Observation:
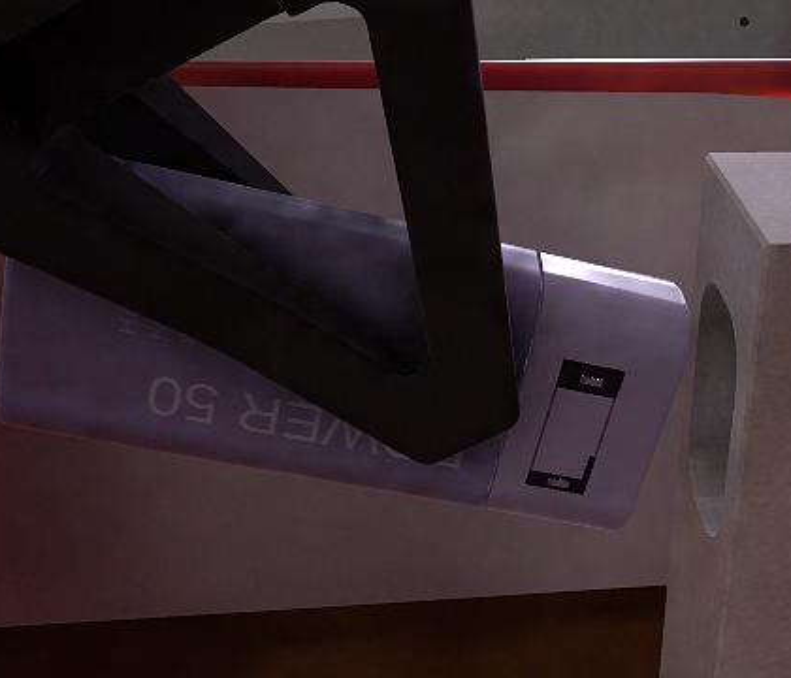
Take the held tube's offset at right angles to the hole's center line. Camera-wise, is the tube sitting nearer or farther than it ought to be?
nearer
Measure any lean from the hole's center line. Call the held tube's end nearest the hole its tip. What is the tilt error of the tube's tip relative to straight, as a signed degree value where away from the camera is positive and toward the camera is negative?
+6°
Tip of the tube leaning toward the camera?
No
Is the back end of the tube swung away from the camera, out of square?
No
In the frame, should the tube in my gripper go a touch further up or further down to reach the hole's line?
down
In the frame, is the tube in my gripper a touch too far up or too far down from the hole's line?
up
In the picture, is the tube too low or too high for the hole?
It's too high in the picture.
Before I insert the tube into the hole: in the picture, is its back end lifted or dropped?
Lifted
